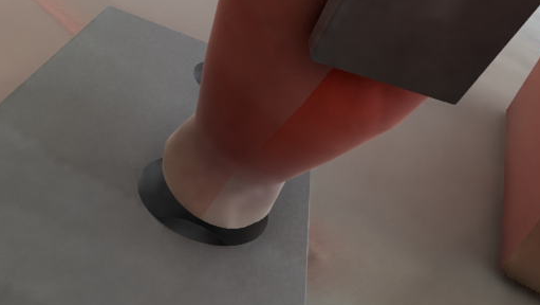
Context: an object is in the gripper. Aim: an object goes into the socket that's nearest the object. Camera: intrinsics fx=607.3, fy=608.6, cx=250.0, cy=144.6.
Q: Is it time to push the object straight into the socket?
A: Not yet. Swing the object's top 12° left and 8° to the far side, pivoting on its lower end. Move the object 3.0 mm to the far side. Then push it straight in.
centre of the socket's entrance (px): (204, 197)
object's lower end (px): (214, 180)
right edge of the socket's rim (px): (268, 222)
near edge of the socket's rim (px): (188, 238)
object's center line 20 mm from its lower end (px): (259, 121)
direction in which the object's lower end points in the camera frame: [-0.50, 0.64, 0.58]
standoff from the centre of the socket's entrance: 7.4 mm
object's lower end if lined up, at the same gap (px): (214, 172)
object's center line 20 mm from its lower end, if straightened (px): (244, 106)
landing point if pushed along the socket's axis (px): (204, 205)
